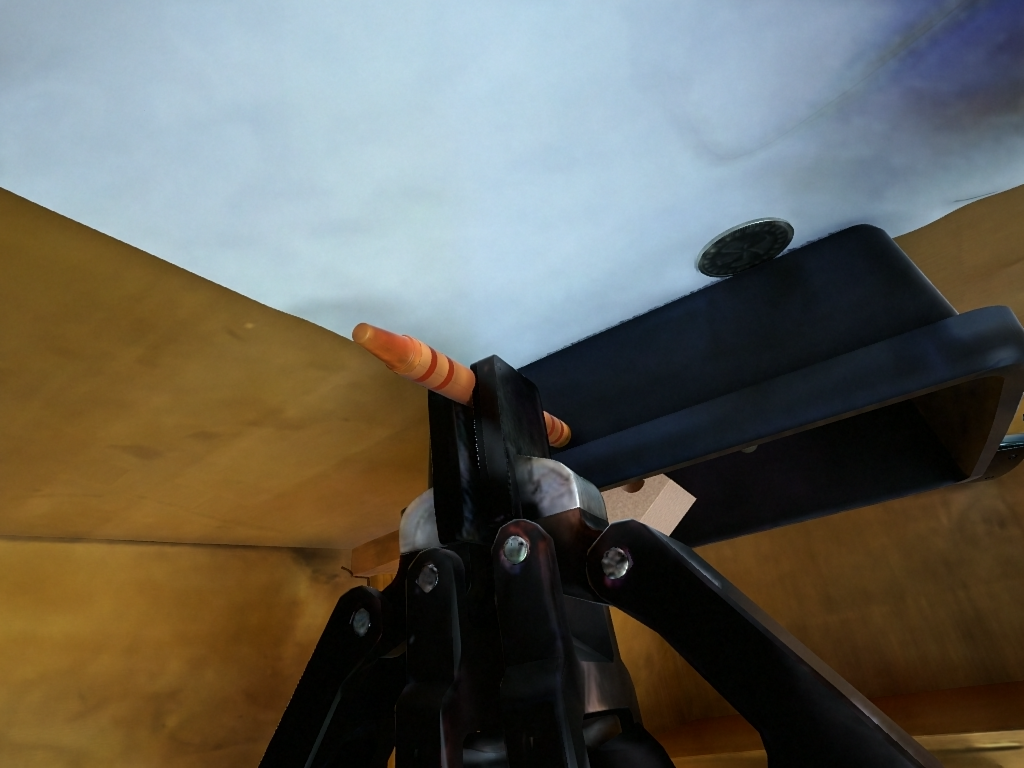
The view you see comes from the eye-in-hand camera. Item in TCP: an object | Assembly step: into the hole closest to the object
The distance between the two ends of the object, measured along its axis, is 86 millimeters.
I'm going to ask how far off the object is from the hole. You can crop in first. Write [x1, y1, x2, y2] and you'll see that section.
[530, 390, 680, 540]
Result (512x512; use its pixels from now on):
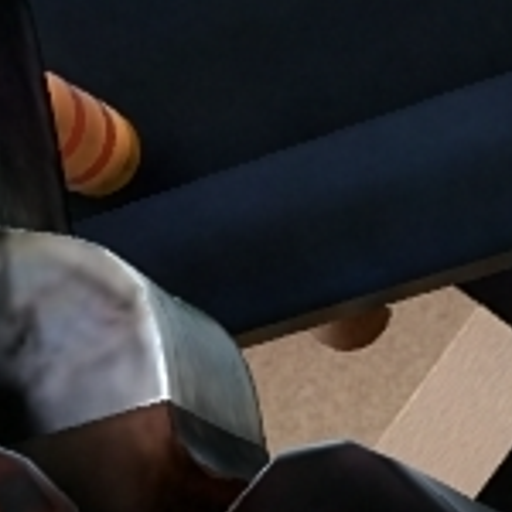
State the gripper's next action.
Shift the object 1.5 mm right and 0.9 mm down in the image. Then slide it straight in.
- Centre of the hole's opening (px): [345, 305]
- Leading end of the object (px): [101, 154]
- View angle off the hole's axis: 20°
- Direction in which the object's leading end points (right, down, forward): [0.47, 0.28, 0.83]
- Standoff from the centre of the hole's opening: 65.3 mm
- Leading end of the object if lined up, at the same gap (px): [117, 162]
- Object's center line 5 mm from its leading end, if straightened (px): [77, 139]
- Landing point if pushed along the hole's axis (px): [332, 298]
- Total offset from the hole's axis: 1.8 mm
